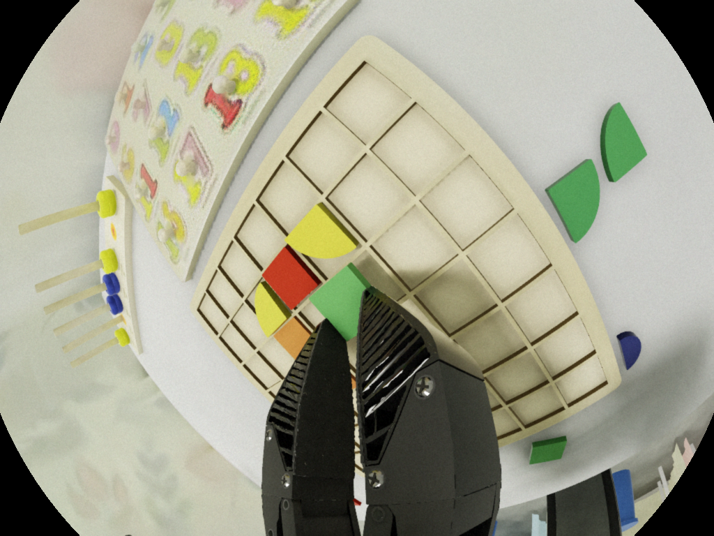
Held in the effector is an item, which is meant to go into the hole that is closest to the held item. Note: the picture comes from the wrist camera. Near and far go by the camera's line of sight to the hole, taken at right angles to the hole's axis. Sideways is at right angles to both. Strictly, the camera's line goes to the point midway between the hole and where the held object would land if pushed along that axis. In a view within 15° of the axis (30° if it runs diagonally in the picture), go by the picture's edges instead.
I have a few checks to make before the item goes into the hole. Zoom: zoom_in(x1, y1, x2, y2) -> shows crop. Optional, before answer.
zoom_in(280, 220, 430, 370)
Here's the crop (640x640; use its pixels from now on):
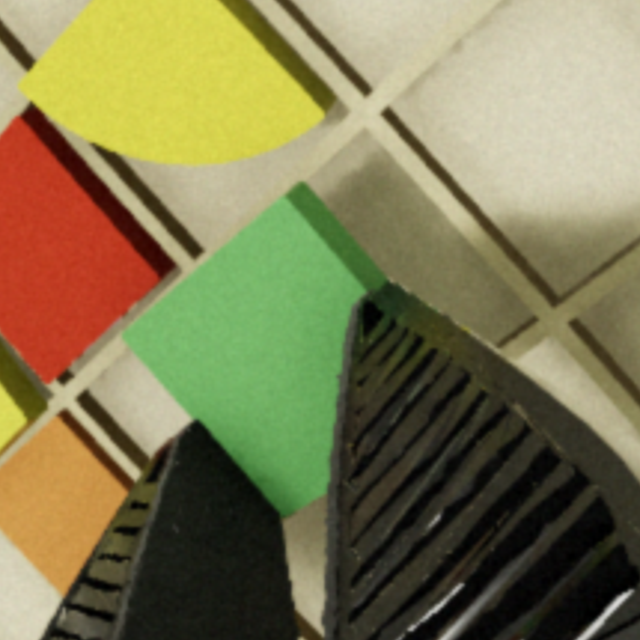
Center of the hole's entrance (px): x=365, y=296
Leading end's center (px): x=300, y=348
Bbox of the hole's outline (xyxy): [204, 124, 541, 447]
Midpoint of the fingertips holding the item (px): x=309, y=368
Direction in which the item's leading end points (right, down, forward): [0.34, -0.33, 0.88]
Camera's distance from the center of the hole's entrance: 12.6 cm
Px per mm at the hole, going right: 9.0
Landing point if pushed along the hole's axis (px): x=340, y=300
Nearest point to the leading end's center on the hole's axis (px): x=326, y=345
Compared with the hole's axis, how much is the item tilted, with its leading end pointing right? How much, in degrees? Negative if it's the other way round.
0
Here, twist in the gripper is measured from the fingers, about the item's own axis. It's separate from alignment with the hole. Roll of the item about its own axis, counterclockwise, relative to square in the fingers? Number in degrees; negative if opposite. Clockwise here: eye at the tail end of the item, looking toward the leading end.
0
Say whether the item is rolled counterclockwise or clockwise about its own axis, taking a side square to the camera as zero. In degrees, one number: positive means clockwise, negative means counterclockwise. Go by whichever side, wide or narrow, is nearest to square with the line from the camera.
11
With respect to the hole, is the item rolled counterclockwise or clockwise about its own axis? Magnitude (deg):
2° clockwise
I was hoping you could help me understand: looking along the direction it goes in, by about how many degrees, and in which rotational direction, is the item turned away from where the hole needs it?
2° clockwise
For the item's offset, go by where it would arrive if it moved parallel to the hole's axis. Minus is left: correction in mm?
1.8 mm
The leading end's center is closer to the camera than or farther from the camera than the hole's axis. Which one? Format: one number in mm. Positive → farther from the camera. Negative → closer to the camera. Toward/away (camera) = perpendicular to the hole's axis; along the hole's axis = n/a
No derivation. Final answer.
2.4
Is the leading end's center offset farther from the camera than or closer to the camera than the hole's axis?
Farther
